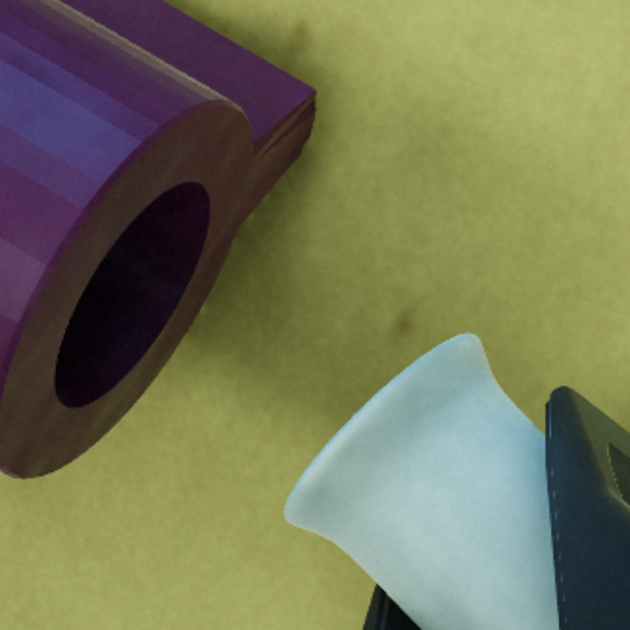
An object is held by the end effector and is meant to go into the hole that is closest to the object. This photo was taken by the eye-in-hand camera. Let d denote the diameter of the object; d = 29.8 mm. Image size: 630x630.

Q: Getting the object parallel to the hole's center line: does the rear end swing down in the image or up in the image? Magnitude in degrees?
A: Up, 14.7°
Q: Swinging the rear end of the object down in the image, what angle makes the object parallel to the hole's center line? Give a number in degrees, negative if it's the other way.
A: -14.7
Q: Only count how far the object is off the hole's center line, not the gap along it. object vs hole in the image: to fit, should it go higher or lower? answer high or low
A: low
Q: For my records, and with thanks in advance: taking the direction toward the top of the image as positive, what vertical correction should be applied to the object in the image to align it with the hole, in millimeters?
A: -1.8 mm
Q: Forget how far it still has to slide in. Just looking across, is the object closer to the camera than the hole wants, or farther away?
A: closer
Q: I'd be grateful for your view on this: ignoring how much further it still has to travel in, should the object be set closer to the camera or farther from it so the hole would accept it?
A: farther
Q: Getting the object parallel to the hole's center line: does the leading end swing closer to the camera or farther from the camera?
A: Closer
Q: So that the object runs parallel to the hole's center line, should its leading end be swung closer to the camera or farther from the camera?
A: Closer
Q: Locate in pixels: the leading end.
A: (377, 423)
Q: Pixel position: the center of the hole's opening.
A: (136, 296)
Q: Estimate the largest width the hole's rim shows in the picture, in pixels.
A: 260 px
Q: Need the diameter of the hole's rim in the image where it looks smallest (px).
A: 88 px
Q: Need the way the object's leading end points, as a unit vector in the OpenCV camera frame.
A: [-0.70, -0.71, 0.11]
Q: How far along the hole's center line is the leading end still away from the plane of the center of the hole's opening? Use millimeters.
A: 33.0 mm
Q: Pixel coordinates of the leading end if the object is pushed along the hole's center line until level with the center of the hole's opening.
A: (133, 277)
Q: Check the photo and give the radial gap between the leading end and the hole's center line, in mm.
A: 4.6 mm
